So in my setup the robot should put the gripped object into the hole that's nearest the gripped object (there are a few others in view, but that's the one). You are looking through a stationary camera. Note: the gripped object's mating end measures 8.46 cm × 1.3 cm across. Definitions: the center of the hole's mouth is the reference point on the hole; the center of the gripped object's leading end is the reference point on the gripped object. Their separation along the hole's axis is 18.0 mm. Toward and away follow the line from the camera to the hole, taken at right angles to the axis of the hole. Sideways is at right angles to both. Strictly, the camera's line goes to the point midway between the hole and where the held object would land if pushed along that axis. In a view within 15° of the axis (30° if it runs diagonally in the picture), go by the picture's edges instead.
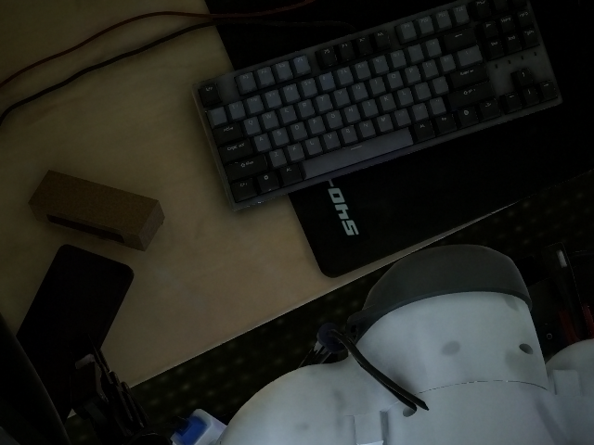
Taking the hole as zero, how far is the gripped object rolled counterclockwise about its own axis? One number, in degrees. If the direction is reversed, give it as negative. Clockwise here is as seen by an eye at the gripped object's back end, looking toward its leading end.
1

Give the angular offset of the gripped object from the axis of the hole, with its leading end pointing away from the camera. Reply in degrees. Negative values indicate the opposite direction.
-15

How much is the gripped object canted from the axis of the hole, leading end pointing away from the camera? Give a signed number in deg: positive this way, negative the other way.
-15

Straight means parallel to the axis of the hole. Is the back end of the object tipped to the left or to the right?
right

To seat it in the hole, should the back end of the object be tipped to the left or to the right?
left
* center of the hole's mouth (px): [85, 228]
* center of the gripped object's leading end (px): [99, 255]
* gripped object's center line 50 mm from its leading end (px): [76, 302]
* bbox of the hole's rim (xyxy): [46, 215, 124, 242]
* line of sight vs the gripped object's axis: 80 deg
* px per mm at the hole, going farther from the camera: 0.4
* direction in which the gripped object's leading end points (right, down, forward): [0.40, -0.89, 0.23]
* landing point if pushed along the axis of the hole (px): [107, 241]
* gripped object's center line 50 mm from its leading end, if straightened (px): [74, 297]
